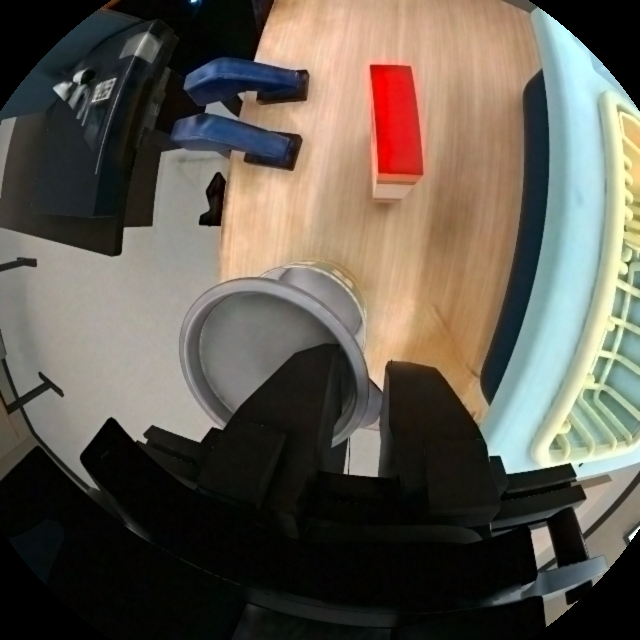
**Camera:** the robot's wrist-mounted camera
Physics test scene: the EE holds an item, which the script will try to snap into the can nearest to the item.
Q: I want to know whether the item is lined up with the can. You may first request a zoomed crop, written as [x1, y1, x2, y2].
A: [120, 180, 440, 500]
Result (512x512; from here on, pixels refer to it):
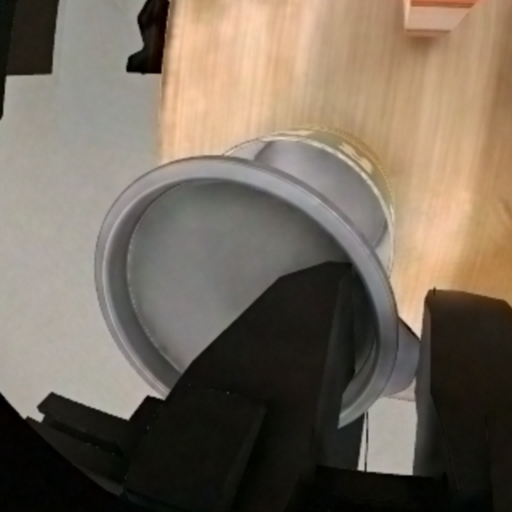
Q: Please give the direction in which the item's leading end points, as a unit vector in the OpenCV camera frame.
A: [0.21, -0.35, 0.91]
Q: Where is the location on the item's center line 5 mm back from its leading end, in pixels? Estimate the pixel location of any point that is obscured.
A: (233, 317)
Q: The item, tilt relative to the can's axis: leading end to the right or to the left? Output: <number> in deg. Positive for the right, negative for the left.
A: 2
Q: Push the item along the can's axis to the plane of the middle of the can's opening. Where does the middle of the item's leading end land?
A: (284, 246)
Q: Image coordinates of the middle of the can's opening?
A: (283, 246)
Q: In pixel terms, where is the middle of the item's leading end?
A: (242, 304)
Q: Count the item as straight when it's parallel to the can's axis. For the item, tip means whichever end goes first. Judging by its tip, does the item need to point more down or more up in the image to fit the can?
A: down
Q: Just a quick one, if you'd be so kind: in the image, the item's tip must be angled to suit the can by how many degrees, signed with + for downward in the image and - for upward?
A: +3°
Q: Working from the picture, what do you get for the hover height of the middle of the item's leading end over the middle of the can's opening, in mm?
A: 37 mm
